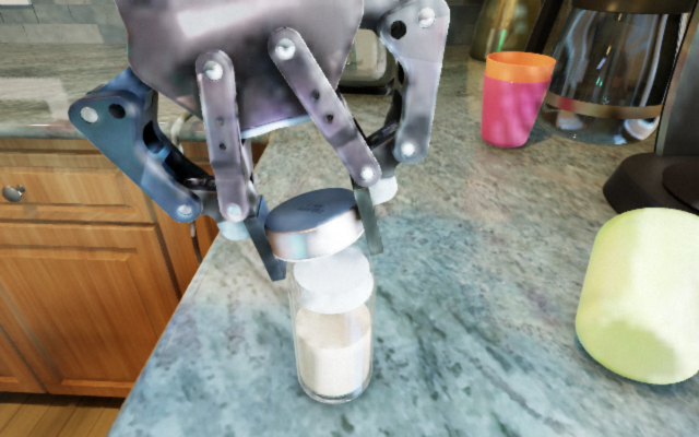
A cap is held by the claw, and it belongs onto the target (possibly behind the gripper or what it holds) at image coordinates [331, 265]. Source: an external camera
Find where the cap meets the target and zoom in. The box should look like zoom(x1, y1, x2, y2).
zoom(250, 160, 410, 320)
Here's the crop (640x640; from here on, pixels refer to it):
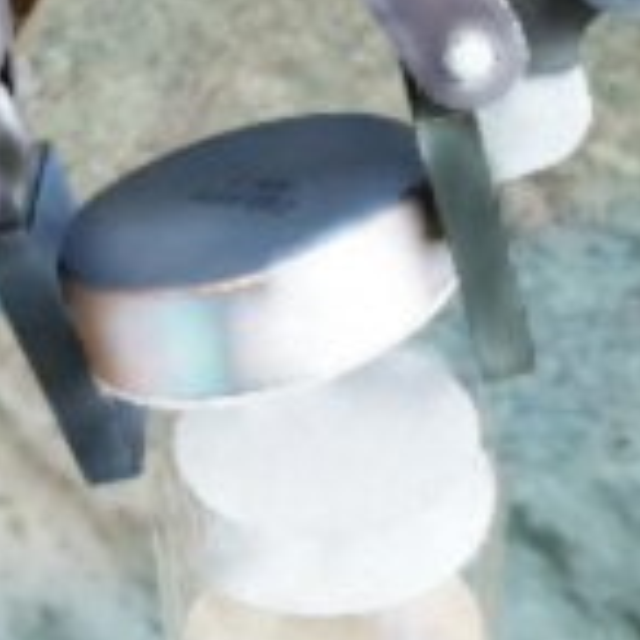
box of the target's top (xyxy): [159, 323, 494, 541]
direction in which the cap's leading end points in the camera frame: [0.23, 0.87, 0.43]
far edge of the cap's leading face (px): (278, 219)
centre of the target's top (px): (327, 423)

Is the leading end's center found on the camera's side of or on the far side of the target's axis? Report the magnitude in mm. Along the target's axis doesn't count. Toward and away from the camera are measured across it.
5.8 mm to the far side

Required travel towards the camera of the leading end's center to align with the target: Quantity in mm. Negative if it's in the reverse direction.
5.8
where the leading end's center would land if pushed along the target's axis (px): (279, 395)

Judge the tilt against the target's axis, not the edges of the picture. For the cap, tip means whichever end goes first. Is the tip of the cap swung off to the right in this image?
Yes.
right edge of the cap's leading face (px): (462, 253)
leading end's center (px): (274, 301)
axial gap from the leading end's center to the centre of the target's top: 14.4 mm

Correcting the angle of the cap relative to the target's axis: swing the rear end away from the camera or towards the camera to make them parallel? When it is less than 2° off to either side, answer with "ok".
towards

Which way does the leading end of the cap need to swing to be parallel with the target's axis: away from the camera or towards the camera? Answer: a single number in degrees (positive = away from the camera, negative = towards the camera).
8
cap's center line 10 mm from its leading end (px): (251, 227)
